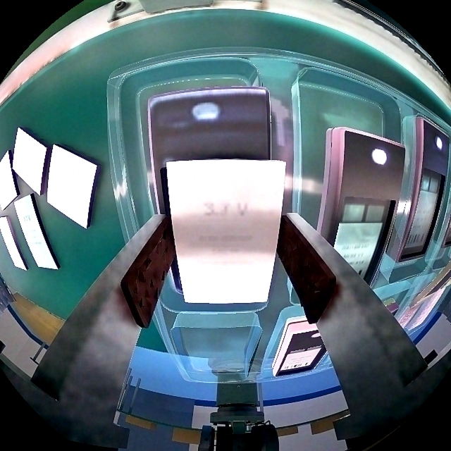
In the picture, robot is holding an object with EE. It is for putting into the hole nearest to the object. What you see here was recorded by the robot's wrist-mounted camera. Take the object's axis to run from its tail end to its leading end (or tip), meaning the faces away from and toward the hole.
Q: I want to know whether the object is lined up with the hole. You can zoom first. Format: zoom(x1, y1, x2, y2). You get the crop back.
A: zoom(90, 60, 330, 300)
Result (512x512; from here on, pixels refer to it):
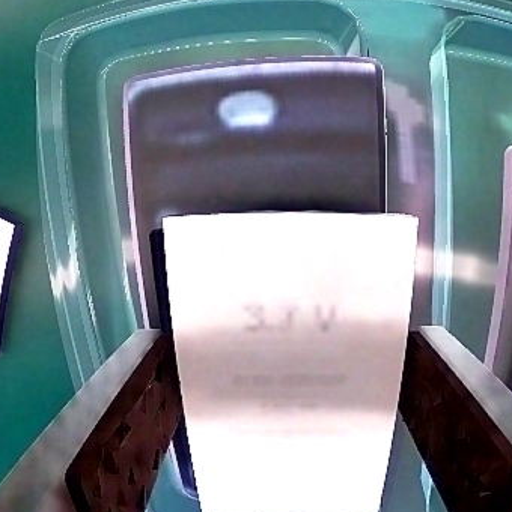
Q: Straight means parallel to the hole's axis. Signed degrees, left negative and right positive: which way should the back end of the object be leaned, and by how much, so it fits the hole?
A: -2.1°
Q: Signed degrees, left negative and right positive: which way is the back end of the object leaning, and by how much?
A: +2.1°
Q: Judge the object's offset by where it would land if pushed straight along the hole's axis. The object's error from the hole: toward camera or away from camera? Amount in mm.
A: Toward camera, 4 mm.
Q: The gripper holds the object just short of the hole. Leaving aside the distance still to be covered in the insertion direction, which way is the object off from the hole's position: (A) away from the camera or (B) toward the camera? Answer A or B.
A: B
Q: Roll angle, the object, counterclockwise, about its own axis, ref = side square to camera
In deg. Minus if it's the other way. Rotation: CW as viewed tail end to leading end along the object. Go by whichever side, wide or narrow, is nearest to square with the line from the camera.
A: -1.3
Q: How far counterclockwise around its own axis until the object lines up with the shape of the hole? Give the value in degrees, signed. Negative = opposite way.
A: 2.0
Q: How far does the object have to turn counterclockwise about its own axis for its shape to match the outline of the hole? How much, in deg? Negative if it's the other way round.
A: 2.0
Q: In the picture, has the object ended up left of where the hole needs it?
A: No
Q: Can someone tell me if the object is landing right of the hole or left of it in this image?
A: It's landing right of it.
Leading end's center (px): (290, 386)
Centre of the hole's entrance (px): (263, 380)
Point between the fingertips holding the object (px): (290, 371)
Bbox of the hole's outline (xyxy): [147, 217, 367, 492]
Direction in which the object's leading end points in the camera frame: [-0.01, -0.41, 0.91]
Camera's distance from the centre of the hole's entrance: 8.6 cm
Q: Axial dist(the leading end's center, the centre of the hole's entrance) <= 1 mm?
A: No
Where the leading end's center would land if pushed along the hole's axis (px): (291, 367)
